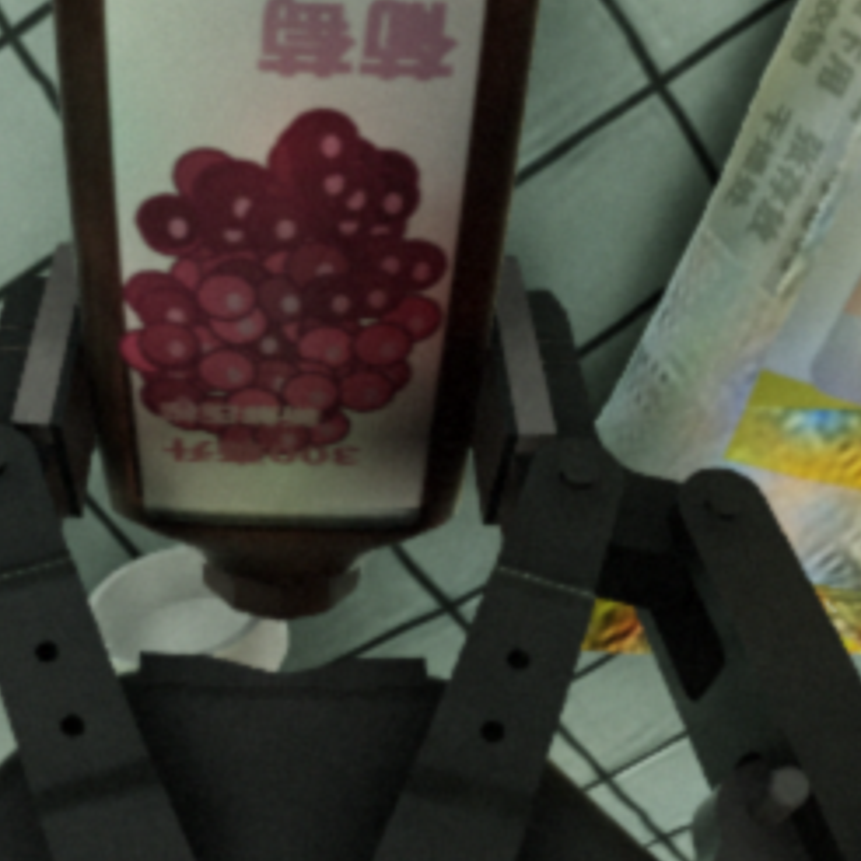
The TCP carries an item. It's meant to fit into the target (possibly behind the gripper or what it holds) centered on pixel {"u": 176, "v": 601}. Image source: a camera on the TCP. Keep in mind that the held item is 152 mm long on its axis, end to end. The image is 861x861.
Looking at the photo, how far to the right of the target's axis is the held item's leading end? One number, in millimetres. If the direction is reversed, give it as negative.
+22
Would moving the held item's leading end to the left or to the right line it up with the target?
left
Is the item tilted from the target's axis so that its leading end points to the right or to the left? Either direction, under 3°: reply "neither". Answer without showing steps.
left
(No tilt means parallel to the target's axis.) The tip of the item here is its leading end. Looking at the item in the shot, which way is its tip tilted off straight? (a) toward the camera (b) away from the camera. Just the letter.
b
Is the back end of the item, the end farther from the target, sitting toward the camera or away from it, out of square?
Toward the camera
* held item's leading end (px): x=281, y=553
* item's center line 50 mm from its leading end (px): x=284, y=361
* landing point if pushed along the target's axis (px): x=288, y=578
